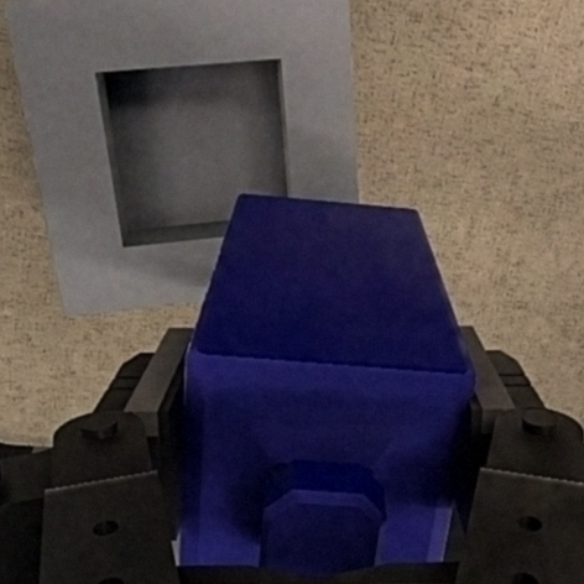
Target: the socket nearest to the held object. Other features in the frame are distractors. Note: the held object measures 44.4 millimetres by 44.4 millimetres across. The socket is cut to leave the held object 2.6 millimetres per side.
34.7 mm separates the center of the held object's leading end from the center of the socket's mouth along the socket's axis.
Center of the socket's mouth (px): [200, 155]
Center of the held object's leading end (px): [320, 283]
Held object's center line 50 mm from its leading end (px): [320, 389]
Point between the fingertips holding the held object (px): [321, 382]
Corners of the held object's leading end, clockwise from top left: [237, 191], [419, 208], [396, 366], [228, 353]
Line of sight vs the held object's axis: 24.3°
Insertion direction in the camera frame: [-0.16, -0.33, 0.93]
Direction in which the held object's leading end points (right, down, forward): [-0.02, -0.36, 0.93]
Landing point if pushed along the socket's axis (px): [304, 238]
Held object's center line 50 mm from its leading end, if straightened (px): [356, 381]

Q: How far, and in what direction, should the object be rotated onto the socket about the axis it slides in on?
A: 8.8 degrees counterclockwise

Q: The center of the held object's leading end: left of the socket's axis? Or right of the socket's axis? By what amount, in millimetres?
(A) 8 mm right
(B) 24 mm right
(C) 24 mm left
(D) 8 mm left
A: B

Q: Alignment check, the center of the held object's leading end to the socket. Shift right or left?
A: Left

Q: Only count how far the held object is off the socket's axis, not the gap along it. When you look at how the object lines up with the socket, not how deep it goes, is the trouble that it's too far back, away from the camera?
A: Yes

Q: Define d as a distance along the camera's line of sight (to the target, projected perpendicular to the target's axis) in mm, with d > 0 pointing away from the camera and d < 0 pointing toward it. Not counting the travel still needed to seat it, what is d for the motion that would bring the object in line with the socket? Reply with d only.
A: -30

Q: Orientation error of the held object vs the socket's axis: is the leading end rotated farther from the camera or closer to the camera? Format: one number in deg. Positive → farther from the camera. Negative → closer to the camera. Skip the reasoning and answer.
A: -0.4

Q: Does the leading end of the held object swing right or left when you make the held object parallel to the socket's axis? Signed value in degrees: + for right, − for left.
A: -8.2

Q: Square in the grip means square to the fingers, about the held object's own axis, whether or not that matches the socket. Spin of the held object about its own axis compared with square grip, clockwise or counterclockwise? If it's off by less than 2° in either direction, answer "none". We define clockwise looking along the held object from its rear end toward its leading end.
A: Clockwise
